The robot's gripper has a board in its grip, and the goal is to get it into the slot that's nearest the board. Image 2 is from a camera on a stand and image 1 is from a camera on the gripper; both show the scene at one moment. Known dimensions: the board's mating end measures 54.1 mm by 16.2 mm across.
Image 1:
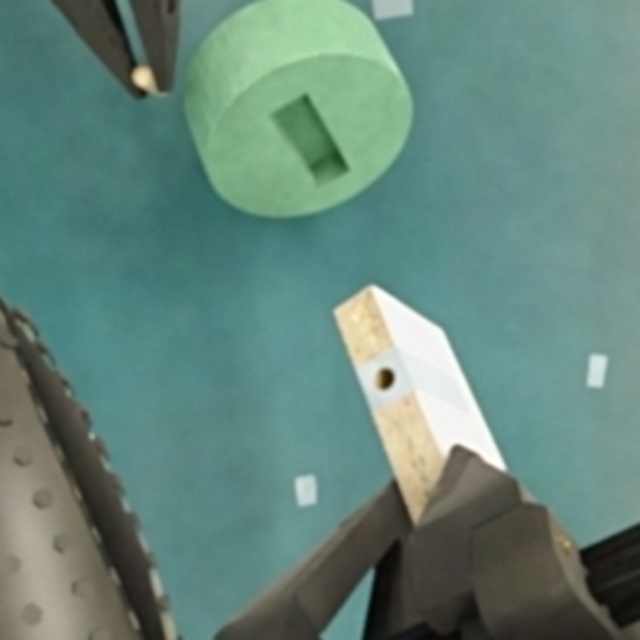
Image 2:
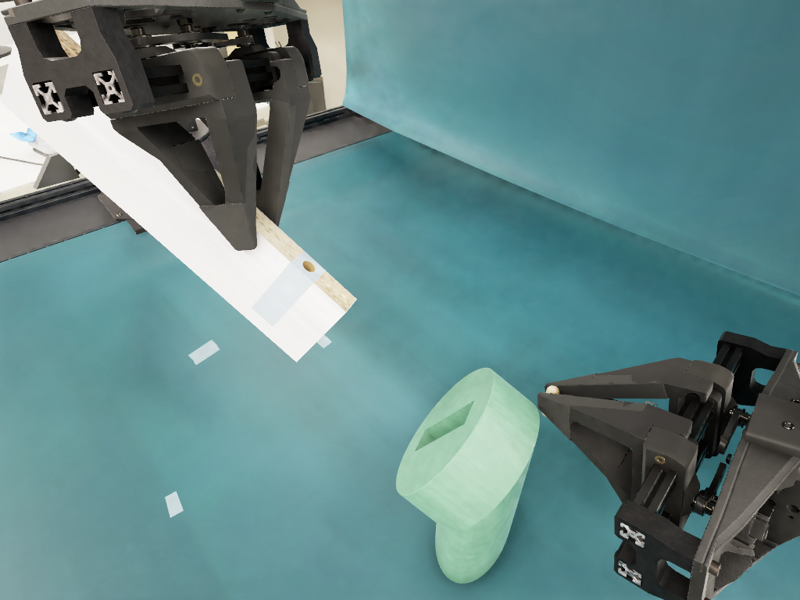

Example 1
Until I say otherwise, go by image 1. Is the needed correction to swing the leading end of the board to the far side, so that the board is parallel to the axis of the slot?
No
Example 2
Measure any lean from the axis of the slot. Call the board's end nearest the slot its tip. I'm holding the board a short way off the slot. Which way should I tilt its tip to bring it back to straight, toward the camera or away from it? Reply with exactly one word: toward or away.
toward
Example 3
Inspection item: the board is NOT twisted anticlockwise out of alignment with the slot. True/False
False
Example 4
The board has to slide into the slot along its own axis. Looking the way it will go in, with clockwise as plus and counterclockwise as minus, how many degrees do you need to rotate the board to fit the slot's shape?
+14°
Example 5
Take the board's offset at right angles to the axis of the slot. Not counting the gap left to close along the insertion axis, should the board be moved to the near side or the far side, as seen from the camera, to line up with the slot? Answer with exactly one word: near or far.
far
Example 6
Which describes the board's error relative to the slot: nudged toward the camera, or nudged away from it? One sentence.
It's nudged toward the camera.
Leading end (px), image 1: (392, 321)
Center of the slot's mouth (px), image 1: (312, 145)
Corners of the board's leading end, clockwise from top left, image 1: (334, 311), (371, 285), (441, 330), (408, 351)
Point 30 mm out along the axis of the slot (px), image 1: (336, 197)
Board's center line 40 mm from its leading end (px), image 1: (431, 414)
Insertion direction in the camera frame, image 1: [-0.37, -0.84, 0.39]
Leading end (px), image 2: (325, 331)
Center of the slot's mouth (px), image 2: (443, 427)
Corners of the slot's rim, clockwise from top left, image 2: (425, 430), (474, 400), (464, 424), (414, 451)
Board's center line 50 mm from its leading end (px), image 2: (262, 274)
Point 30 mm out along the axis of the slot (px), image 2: (405, 397)
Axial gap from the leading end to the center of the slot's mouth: 93 mm
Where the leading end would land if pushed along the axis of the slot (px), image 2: (444, 426)
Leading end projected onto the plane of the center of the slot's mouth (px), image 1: (311, 142)
